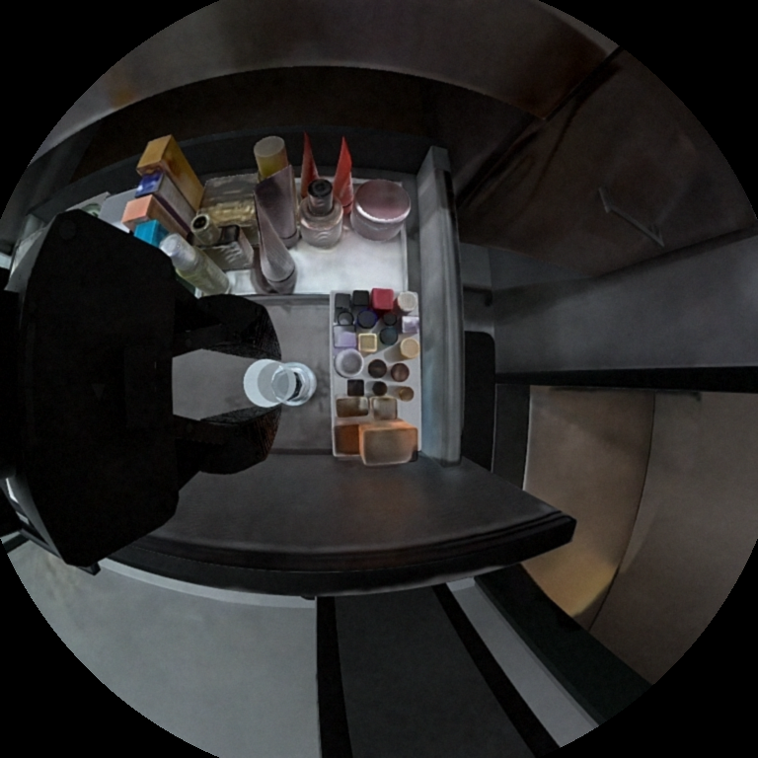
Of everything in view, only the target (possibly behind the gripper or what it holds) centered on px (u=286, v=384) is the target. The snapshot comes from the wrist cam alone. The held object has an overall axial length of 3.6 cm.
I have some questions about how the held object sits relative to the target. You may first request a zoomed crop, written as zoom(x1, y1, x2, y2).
zoom(250, 320, 350, 420)
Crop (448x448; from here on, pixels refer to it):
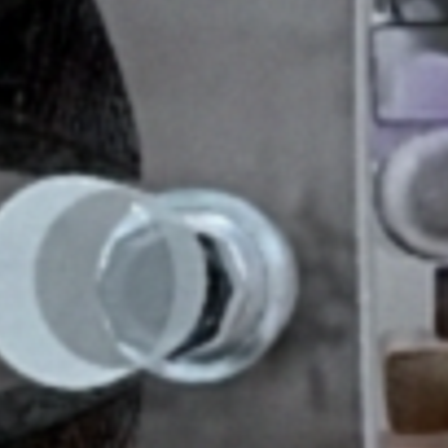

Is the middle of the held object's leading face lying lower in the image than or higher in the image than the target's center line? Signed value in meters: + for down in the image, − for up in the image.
-0.0023

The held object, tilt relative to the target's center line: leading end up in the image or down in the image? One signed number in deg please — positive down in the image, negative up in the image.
0

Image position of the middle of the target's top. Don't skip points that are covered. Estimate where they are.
(163, 290)

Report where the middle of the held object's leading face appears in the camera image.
(119, 278)

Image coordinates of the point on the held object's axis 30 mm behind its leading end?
(79, 281)

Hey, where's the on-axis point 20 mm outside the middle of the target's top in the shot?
(145, 293)

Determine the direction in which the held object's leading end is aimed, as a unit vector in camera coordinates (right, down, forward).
[-0.16, 0.00, 0.99]

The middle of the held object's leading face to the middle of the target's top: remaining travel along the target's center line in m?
Unclear when looking along the axis: roughly 0.0000 to 0.0160 m. A look from the side would help.

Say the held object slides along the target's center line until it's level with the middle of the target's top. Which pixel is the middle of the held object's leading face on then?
(131, 277)

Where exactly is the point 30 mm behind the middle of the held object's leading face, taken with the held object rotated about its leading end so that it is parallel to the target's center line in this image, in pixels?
(81, 282)

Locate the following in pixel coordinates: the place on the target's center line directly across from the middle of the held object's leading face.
(153, 291)
